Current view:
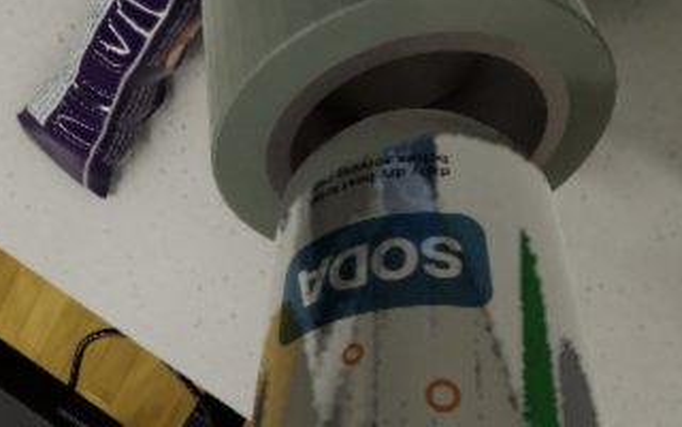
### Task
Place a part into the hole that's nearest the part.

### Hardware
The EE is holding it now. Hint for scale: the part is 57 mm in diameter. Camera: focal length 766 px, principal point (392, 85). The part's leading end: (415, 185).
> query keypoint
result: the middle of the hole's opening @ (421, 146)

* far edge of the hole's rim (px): (440, 215)
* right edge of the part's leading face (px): (522, 168)
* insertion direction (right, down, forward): [-0.21, -0.71, 0.67]
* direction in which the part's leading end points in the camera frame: [-0.01, -0.64, 0.77]
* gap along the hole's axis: 10.0 mm
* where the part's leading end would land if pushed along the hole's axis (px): (405, 150)

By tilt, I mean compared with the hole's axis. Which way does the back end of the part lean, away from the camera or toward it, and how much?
Toward the camera, 9 degrees.

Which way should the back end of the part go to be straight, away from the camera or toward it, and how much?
Away from the camera, 9 degrees.

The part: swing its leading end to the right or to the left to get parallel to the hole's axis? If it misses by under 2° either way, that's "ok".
left

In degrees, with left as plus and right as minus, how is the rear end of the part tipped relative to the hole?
+9°
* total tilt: 13°
